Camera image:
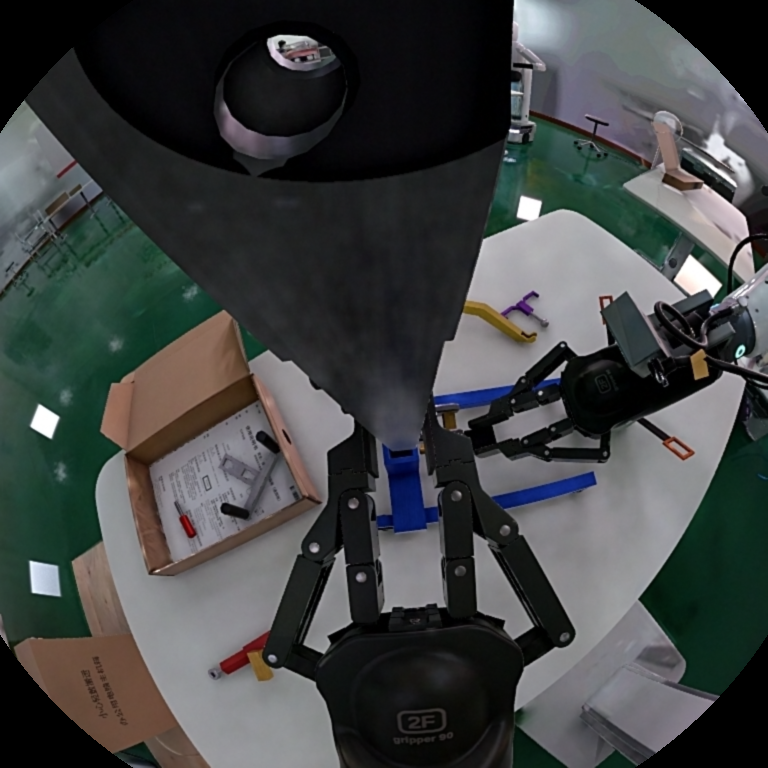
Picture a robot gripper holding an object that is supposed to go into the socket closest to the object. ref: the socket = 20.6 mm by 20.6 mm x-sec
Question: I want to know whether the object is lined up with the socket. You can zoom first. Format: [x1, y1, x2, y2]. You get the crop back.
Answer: [320, 340, 460, 480]
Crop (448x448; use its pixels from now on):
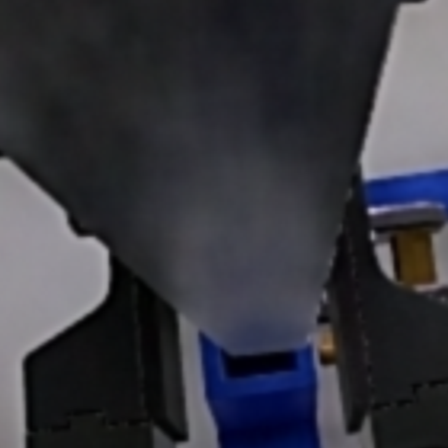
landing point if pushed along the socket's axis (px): (269, 355)
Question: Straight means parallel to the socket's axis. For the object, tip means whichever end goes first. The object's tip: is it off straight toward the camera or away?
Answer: Away, by 14°.
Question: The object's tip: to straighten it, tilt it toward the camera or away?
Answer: Toward, by 14°.
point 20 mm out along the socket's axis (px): (251, 317)
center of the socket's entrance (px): (255, 340)
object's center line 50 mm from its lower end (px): (258, 291)
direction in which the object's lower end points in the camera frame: [0.08, 0.26, 0.96]
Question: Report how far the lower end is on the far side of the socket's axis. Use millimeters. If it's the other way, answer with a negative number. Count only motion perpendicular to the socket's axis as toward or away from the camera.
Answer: -5.0
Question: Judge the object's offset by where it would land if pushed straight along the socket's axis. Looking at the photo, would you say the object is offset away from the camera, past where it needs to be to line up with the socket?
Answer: No
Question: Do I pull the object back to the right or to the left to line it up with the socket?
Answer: left
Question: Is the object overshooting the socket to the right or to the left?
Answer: right
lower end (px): (264, 314)
